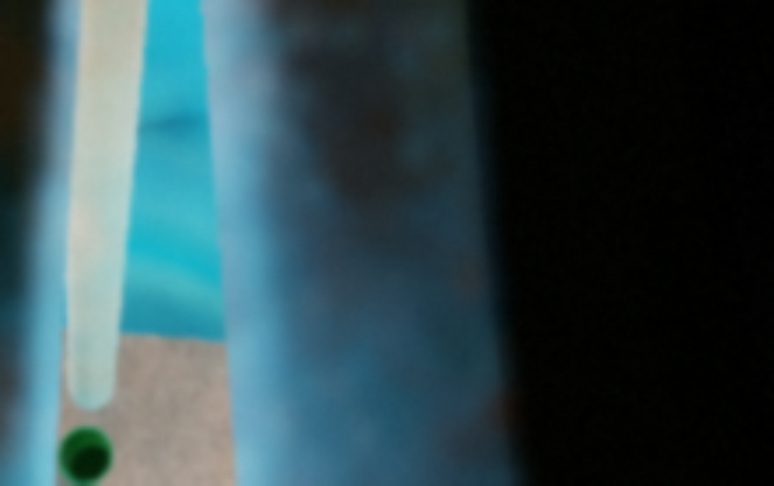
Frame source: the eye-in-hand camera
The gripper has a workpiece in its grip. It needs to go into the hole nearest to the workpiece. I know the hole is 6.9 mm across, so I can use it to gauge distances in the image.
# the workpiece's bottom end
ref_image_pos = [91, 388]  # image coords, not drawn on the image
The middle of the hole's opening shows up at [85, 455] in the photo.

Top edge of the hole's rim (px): [85, 428]
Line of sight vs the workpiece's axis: 11°
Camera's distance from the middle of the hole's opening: 24.8 cm
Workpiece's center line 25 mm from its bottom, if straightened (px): [76, 346]
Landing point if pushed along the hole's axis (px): [104, 426]
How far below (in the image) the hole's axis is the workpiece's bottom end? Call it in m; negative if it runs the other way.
-0.0037
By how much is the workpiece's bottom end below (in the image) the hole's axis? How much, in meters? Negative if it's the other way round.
-0.0037
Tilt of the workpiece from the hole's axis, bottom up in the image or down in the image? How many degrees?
1° down
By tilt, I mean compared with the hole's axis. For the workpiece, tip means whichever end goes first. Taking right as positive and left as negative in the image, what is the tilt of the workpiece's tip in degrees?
-4°
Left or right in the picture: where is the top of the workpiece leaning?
Right
